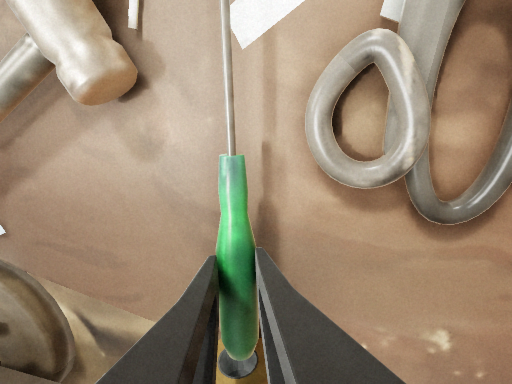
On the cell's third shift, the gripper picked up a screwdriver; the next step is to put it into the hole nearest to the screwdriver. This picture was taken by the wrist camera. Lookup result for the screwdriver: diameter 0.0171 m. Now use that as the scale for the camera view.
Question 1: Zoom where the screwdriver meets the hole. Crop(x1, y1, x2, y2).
crop(160, 204, 340, 384)
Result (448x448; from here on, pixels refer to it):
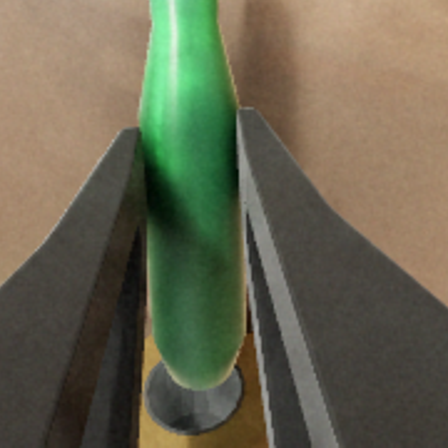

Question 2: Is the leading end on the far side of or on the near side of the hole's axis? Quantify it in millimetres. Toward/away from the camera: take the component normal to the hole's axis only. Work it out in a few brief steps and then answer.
Leading end at (201, 365), hole at (194, 388)
Gap along the axis ≈ 7.9 mm
Pushed straight in, it lands at (203, 398)
Its miss has a component of 11.2 px to the near side
Scale that way ≈ 4.55 px/mm
Offset = 11.2 / 4.55 = 2.5 mm
So: 2.5 mm to the near side
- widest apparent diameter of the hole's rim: 94 px
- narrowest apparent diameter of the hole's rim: 79 px
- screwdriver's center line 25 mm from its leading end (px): (196, 251)
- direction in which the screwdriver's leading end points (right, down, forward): [0.02, 0.96, 0.28]
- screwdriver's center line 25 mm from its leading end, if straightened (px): (195, 251)
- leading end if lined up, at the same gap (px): (192, 355)
